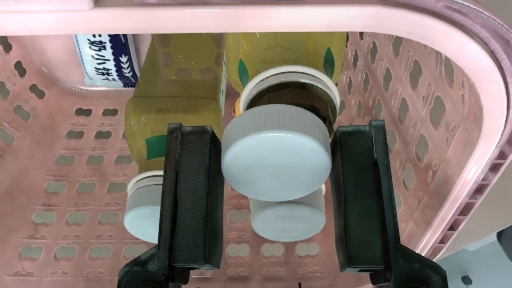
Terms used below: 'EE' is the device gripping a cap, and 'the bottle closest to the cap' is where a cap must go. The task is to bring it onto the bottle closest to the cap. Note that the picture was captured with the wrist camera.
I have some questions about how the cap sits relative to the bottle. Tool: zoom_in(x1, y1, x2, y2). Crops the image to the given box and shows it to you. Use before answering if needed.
zoom_in(170, 50, 380, 260)
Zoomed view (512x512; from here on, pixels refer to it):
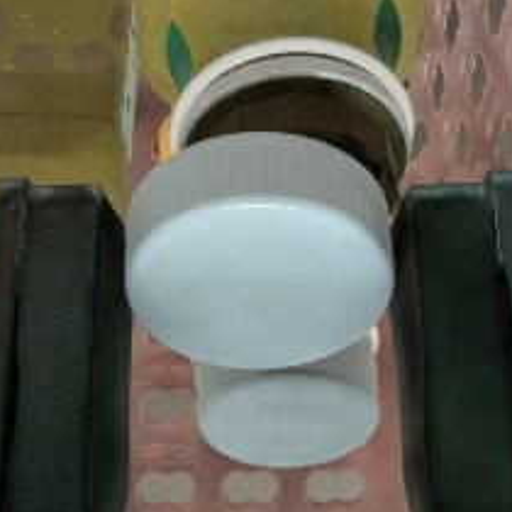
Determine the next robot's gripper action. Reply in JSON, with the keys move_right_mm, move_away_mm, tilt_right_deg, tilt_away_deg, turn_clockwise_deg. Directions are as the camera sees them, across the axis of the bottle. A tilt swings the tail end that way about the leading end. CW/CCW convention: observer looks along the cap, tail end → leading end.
{"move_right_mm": 6.4, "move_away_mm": 7.1, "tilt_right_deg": 0, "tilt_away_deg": 1, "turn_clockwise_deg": 0}
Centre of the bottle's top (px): [296, 204]
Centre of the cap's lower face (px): [256, 228]
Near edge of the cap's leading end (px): [247, 130]
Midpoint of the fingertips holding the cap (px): [257, 192]
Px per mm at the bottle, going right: 6.2
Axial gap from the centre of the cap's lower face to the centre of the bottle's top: 11.1 mm
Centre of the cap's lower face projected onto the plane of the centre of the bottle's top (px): [254, 176]
